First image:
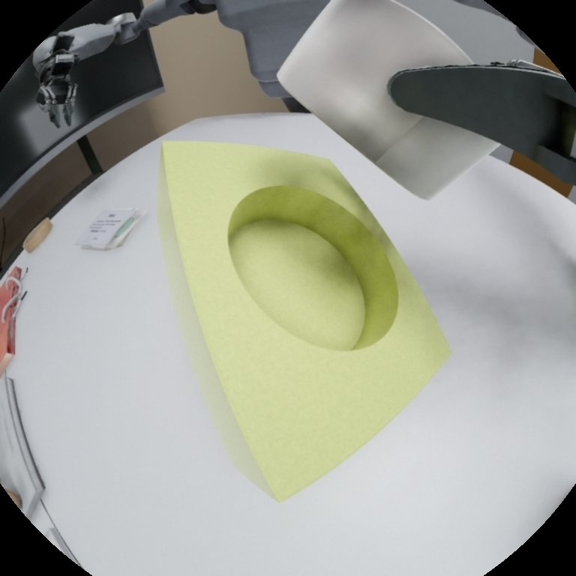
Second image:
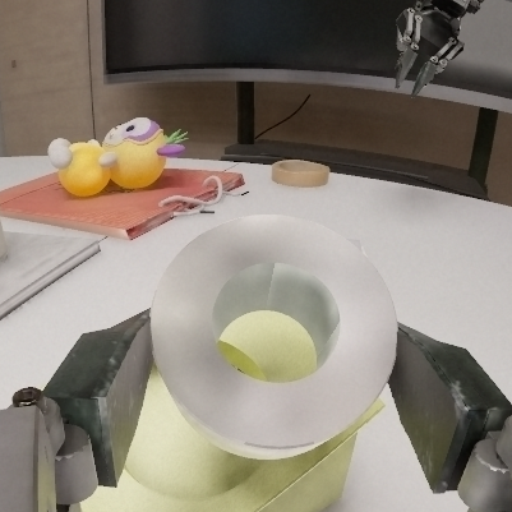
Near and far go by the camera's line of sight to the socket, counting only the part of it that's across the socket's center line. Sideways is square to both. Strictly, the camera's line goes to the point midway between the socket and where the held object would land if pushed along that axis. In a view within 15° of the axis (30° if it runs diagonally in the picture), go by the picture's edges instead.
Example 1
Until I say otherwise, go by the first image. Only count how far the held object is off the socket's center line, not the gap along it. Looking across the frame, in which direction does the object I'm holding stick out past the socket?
To the left.
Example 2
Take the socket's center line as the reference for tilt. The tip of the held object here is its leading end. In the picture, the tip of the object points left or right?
left
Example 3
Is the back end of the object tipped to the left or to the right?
right
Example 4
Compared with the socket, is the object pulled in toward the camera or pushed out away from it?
Pushed out
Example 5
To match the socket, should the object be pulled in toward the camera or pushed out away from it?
Pulled in
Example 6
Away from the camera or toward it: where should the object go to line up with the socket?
Toward it
